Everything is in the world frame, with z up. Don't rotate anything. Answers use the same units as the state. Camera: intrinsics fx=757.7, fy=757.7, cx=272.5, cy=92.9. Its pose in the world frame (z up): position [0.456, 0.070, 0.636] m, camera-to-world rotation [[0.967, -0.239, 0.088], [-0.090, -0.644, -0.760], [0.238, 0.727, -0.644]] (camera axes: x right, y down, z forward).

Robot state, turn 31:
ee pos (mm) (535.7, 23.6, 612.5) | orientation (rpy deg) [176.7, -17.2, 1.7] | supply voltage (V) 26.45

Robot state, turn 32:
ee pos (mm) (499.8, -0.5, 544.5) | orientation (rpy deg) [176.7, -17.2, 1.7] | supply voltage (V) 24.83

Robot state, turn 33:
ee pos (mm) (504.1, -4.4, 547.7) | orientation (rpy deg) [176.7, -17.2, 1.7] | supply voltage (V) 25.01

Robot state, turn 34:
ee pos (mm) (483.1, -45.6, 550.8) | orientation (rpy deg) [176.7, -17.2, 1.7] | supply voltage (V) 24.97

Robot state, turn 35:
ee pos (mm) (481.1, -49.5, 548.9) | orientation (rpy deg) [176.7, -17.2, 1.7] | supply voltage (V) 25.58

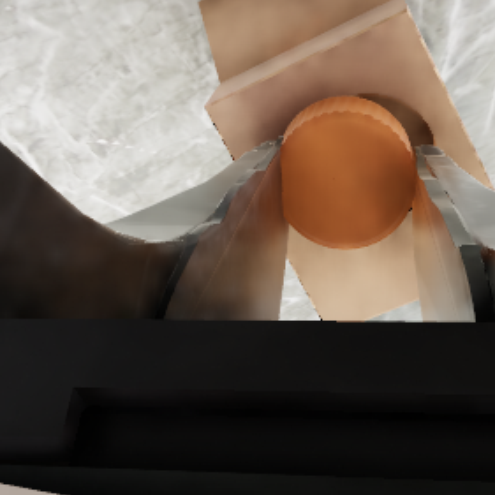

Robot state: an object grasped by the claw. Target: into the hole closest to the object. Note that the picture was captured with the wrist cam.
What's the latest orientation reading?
[176.7, -17.2, 1.7]
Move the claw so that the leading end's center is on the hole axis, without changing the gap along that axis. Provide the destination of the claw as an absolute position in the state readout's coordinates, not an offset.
(485.6, -49.6, 550.5)
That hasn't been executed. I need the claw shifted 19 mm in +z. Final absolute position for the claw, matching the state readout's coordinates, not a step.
(481.1, -49.5, 567.9)
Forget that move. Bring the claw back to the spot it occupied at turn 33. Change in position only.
(23.0, 45.1, -1.2)
